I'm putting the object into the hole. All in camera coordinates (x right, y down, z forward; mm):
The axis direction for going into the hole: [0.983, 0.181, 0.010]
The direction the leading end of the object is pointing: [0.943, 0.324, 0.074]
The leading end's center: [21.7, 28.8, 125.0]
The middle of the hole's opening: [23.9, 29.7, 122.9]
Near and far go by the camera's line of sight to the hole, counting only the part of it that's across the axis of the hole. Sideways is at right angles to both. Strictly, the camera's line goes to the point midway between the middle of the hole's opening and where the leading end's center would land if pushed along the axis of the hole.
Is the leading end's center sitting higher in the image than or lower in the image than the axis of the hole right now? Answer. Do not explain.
higher
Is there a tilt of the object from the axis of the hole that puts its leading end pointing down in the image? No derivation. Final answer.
yes
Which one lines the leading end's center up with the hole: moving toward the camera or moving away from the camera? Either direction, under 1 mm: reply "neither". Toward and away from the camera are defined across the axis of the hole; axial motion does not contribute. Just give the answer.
toward
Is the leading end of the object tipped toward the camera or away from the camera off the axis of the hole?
away
